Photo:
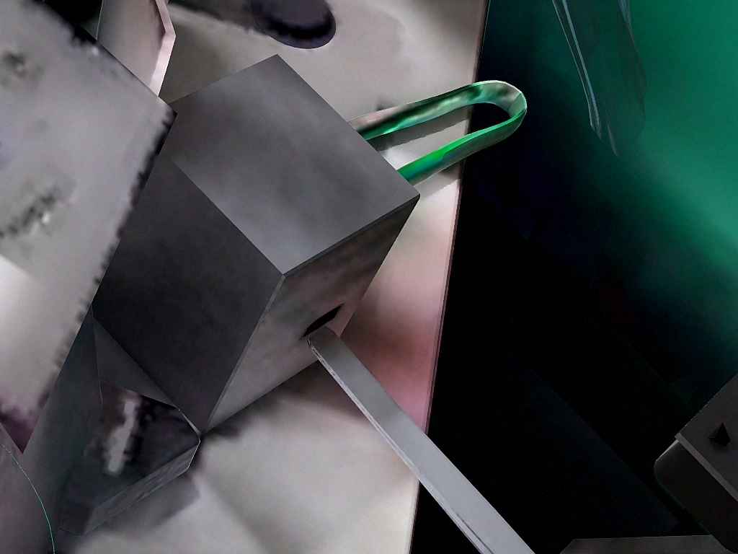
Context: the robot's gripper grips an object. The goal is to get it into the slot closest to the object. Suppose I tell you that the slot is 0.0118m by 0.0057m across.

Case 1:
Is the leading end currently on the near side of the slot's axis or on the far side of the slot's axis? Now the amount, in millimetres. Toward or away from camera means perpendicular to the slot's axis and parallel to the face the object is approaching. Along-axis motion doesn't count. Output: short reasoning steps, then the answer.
Leading end at [316, 332], slot at [322, 320]
Gap along the axis ≈ 0.5 mm
Pushed straight in, it lands at [314, 331]
Its miss has a component of 2.3 px to the far side
Scale that way ≈ 1.05 px/mm
Offset = 2.3 / 1.05 = 2.2 mm
Final answer: 2.2 mm to the far side
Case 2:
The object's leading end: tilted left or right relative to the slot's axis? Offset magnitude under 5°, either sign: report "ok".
ok
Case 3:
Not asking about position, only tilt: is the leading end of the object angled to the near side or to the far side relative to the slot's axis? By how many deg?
9° to the near side
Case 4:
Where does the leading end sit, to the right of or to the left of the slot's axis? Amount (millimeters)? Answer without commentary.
3.1 mm left
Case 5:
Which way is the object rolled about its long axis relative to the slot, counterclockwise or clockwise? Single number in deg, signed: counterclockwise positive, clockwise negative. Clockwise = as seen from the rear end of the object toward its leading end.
-1
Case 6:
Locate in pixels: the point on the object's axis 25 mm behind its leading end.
[384, 410]
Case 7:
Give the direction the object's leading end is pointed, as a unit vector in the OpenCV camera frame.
[-0.67, -0.74, 0.10]
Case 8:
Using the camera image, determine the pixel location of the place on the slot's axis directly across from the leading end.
[323, 322]
